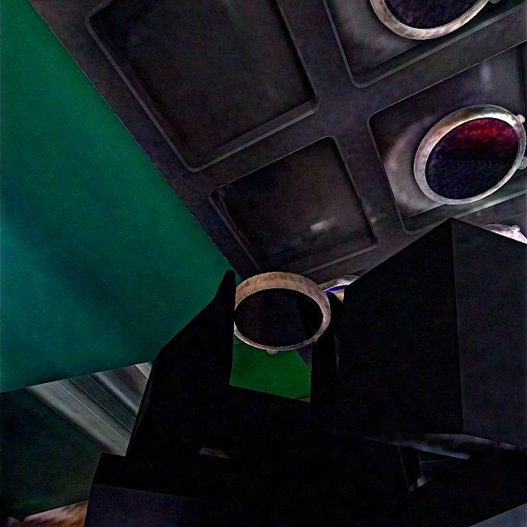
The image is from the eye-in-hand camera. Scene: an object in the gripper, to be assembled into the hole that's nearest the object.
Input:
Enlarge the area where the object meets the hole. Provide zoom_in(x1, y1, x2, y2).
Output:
zoom_in(160, 110, 470, 420)
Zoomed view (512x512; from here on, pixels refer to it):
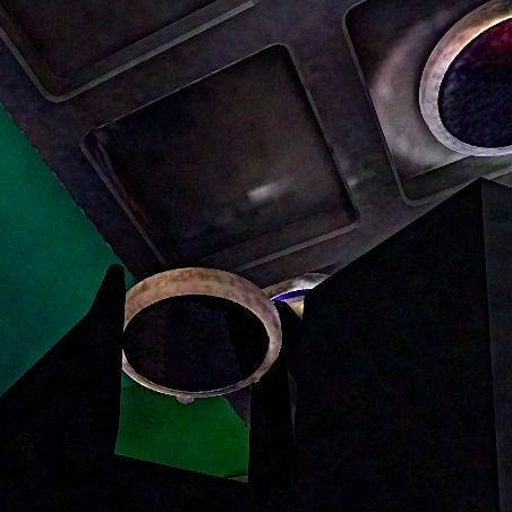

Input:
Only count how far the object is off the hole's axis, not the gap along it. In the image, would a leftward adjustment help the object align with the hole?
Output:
No

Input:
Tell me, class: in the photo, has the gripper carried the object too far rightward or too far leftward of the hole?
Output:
It has carried it too far leftward.

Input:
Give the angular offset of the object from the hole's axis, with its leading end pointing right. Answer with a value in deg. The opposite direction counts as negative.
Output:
+1

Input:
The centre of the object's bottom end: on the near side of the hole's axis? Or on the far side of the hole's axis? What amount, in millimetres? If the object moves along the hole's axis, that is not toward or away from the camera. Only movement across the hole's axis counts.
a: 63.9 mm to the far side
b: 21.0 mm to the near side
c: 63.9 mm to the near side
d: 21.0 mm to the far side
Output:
d

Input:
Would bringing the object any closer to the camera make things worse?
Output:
No
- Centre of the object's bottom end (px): (195, 325)
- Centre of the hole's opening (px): (226, 184)
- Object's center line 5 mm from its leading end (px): (195, 338)
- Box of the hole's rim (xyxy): [75, 38, 363, 291]
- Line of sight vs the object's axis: 47 deg
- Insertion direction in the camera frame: [0.01, -0.65, 0.76]
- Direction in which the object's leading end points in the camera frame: [0.02, -0.65, 0.76]
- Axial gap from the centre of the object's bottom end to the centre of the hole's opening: 35.0 mm
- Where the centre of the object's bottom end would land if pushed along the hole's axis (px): (192, 242)
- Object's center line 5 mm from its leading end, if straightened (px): (195, 339)
